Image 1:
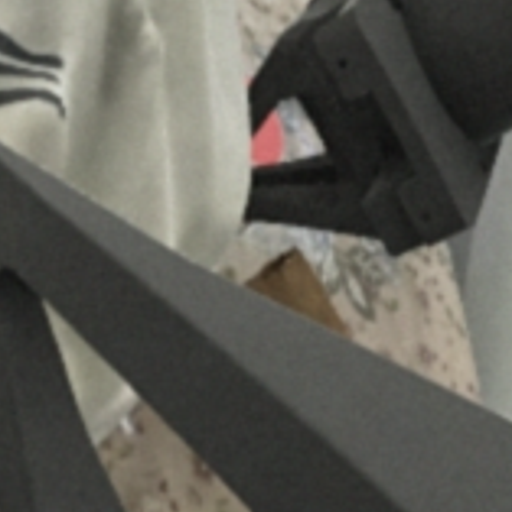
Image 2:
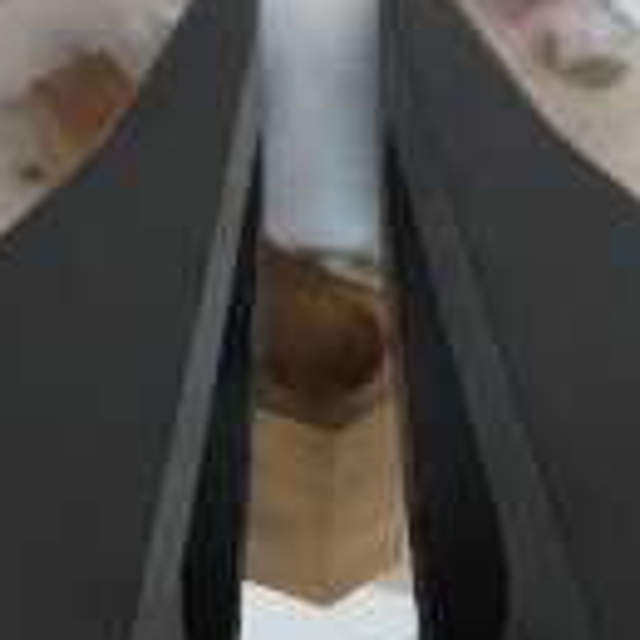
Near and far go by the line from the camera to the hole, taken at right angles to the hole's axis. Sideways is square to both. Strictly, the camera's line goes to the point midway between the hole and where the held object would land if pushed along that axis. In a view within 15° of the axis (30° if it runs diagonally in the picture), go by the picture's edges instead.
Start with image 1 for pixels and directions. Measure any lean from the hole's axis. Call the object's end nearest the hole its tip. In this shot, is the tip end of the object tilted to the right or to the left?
It's tilted to the right.
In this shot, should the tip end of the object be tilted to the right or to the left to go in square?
It should be tilted to the left.
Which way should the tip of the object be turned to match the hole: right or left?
Left
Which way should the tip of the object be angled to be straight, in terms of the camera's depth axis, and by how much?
Away from the camera, 15°
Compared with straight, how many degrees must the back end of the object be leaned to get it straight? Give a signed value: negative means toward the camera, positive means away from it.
-15°
